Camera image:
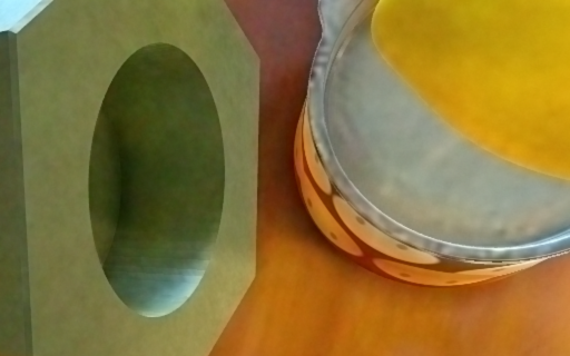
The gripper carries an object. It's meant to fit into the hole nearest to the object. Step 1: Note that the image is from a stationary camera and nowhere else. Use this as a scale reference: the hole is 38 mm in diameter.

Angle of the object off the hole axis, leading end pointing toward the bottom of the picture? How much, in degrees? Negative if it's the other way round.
-1
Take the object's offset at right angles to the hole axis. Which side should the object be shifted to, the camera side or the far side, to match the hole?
The camera side, 11 mm.
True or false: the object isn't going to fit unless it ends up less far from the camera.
True
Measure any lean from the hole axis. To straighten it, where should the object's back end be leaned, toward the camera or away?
It should be leaned toward the camera.
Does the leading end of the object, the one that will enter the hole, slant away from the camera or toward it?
toward
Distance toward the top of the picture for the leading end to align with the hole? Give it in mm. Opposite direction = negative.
-18
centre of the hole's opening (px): (164, 184)
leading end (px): (372, 26)
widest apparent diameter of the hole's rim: 275 px
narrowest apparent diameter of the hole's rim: 136 px
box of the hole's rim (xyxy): [88, 42, 224, 317]
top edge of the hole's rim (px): (161, 42)
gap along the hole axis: 24 mm
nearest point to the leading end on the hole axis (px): (337, 180)
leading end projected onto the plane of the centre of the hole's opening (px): (199, 51)
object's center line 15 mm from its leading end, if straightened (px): (511, 6)
